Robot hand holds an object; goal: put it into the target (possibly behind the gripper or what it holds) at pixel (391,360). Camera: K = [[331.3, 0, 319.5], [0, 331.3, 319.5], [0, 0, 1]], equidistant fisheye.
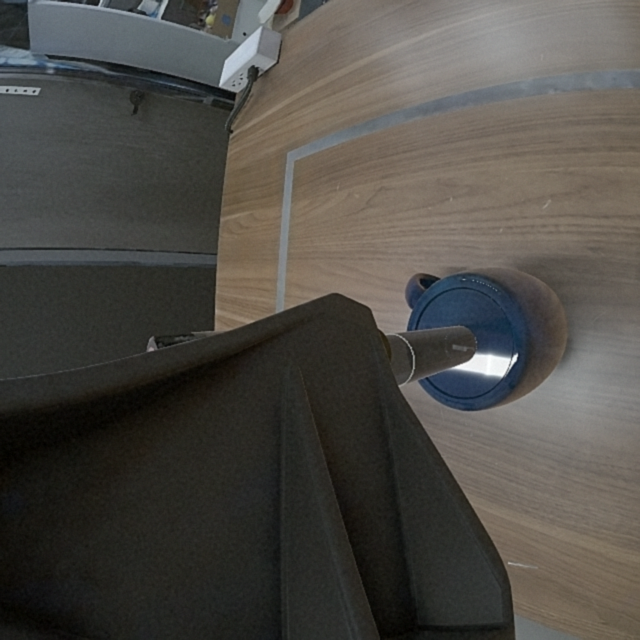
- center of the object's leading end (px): [370, 352]
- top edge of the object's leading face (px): [365, 326]
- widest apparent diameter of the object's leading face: 54 px
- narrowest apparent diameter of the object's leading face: 41 px
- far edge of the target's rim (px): [371, 364]
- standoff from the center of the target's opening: 17.4 mm
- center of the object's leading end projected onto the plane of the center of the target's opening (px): [404, 346]
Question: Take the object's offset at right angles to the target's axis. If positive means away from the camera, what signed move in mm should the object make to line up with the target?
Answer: +6.3 mm
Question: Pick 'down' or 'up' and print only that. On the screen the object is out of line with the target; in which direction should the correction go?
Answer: down
